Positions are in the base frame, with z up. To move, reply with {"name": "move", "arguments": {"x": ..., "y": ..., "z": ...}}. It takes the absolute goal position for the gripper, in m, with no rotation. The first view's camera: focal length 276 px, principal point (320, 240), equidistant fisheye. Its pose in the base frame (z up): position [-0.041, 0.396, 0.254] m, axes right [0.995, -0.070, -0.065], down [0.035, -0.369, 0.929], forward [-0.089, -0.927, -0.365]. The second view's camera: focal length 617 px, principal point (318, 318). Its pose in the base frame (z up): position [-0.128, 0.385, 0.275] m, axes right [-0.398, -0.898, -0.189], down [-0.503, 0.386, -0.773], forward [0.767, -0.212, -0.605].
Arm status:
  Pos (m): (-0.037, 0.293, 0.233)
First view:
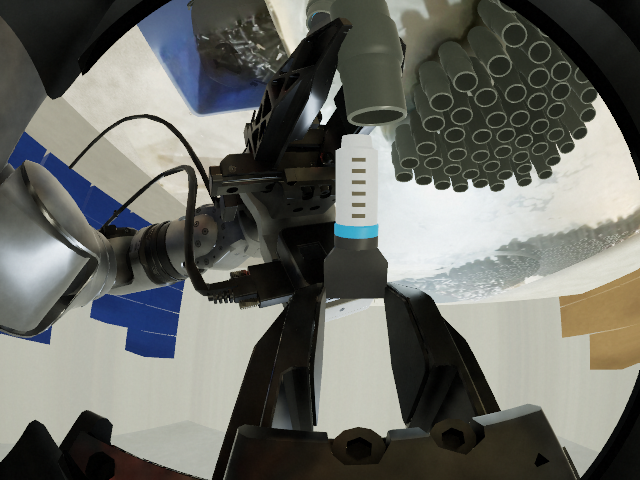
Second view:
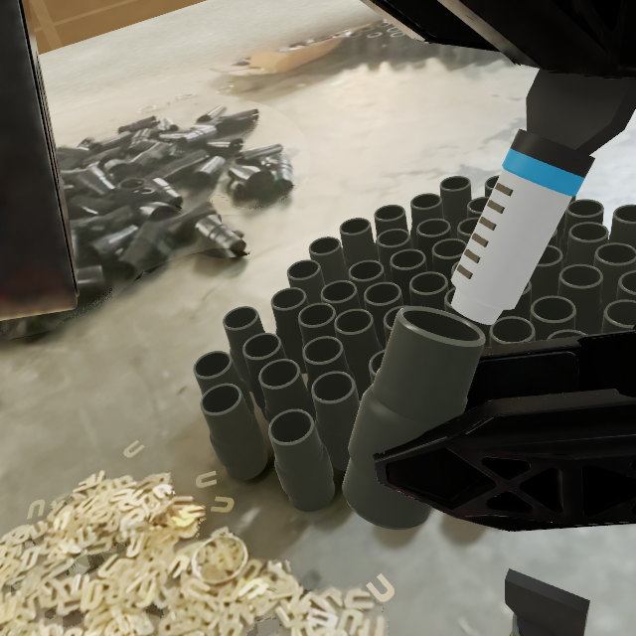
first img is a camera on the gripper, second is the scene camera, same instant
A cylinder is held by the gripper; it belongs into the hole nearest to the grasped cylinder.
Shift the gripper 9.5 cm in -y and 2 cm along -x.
{"name": "move", "arguments": {"x": -0.057, "y": 0.198, "z": 0.233}}
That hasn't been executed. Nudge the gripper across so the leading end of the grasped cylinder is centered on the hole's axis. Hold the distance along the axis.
{"name": "move", "arguments": {"x": -0.029, "y": 0.294, "z": 0.232}}
